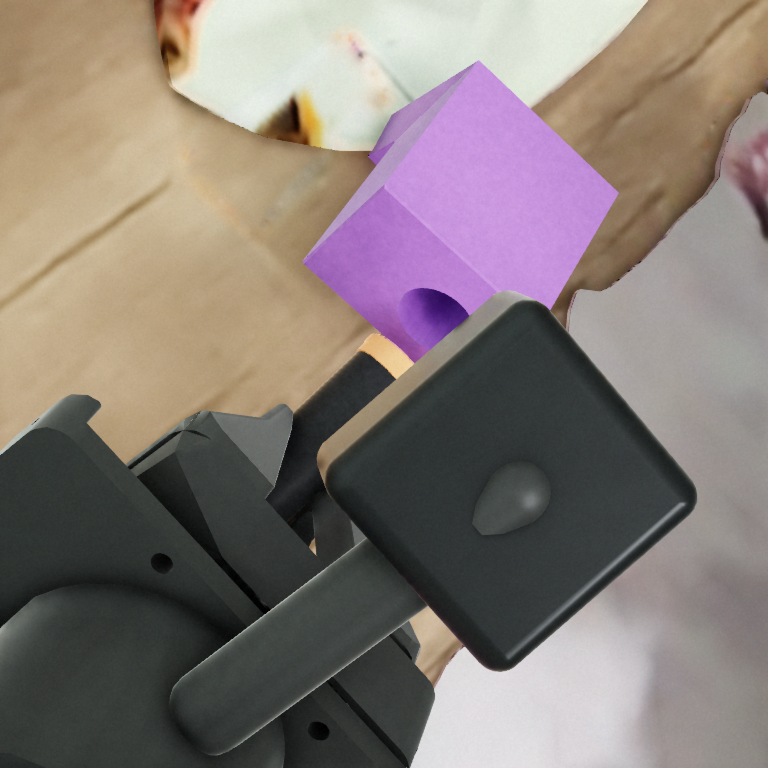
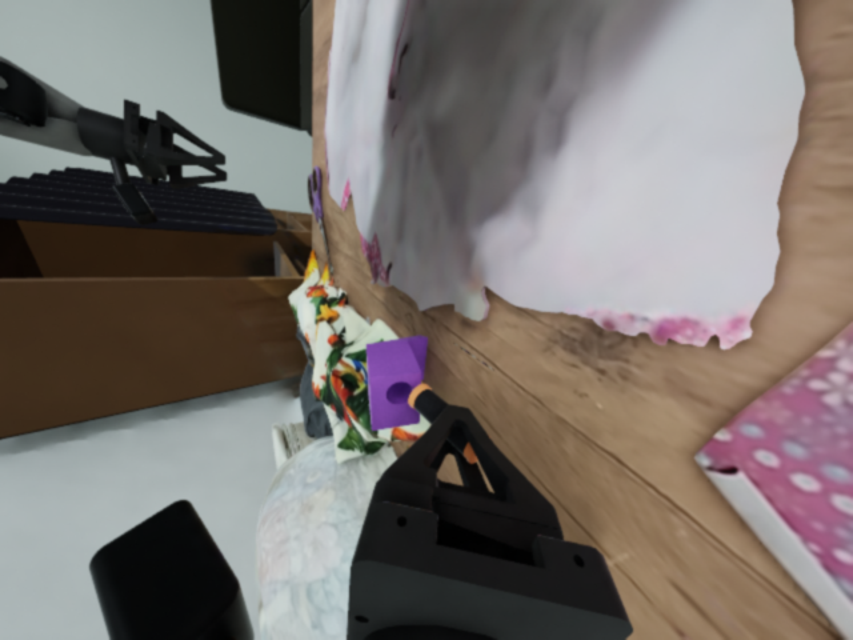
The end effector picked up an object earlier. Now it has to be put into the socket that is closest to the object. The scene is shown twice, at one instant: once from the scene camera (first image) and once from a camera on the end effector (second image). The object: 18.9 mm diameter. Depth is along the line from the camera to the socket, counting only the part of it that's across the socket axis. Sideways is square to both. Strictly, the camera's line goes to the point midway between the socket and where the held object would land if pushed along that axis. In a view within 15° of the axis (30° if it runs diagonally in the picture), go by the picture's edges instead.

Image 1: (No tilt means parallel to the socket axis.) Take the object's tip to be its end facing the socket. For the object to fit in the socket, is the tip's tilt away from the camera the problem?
No

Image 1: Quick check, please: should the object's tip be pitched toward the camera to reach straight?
No

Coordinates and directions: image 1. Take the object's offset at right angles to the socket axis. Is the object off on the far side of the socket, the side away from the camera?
Yes

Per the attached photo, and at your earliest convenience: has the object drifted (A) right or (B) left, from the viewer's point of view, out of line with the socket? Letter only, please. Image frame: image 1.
B

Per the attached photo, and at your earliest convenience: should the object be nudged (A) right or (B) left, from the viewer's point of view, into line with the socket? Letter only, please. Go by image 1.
A

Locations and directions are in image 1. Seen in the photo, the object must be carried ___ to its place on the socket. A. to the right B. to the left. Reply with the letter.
A

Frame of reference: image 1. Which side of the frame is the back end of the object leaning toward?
Left

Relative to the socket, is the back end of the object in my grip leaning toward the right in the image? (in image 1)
No
